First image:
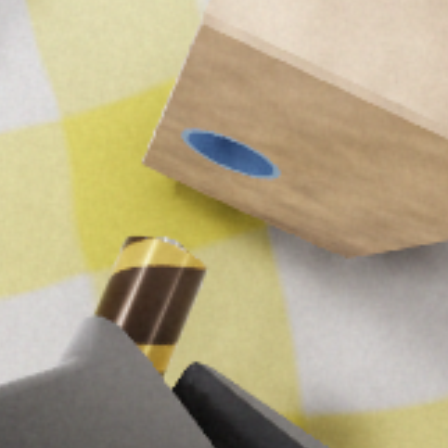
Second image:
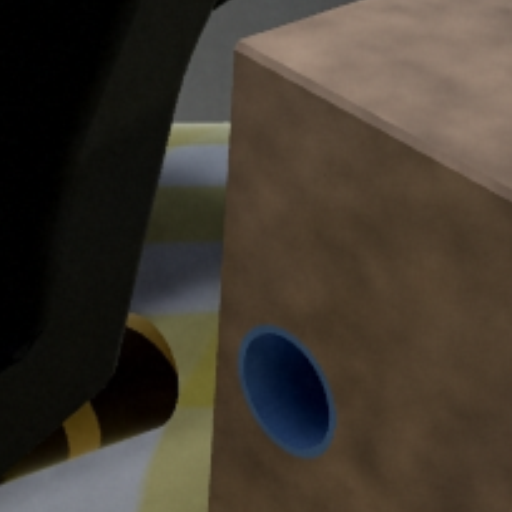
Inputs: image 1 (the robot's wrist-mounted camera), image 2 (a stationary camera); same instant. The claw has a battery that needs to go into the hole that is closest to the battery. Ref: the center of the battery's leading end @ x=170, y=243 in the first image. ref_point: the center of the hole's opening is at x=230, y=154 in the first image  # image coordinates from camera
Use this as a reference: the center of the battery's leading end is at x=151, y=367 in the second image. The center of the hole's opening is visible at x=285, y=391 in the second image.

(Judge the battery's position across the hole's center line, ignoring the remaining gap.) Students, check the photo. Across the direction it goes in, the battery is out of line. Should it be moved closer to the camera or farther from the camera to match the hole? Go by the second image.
Farther
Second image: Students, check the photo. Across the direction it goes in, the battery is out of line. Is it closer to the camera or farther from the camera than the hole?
Closer
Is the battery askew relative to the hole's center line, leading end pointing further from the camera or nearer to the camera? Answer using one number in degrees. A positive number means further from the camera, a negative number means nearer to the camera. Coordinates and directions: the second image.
+8.1
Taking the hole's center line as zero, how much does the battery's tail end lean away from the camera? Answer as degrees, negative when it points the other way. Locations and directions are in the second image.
-8.1
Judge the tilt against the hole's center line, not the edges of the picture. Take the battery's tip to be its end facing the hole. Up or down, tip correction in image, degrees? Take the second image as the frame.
Up 5.4°
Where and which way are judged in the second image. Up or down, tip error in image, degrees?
Down 5.4°
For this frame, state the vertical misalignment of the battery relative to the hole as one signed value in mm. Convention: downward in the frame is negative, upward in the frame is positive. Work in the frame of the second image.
+7.4 mm
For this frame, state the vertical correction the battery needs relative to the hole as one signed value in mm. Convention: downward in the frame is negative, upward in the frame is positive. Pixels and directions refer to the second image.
-7.4 mm
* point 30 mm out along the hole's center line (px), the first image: x=130, y=368
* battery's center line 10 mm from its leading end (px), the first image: x=138, y=321
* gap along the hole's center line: 1.43 cm
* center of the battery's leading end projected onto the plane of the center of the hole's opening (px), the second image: x=271, y=310
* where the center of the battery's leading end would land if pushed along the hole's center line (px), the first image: x=223, y=130
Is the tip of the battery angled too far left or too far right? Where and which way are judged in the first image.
Too far left
